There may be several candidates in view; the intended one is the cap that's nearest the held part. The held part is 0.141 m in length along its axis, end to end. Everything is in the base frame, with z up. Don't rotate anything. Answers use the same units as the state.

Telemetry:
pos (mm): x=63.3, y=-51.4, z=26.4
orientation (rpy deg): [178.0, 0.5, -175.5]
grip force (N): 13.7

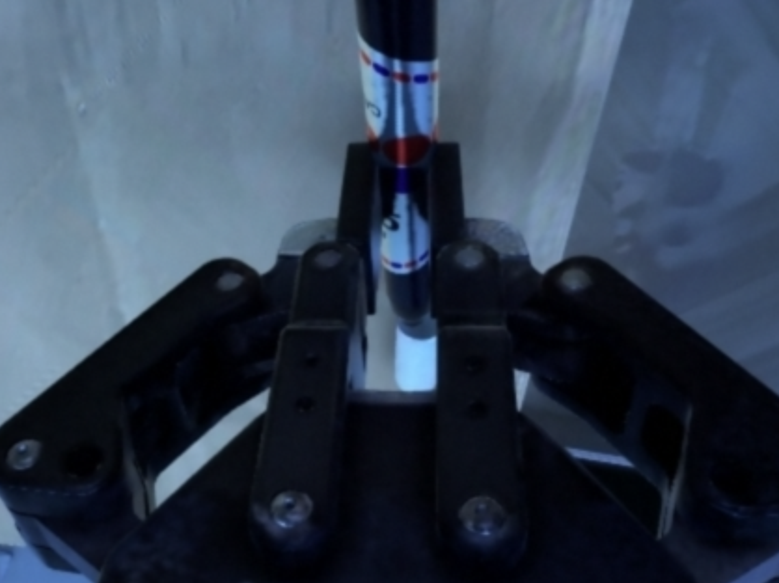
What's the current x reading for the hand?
63.3 mm
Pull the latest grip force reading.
13.7 N
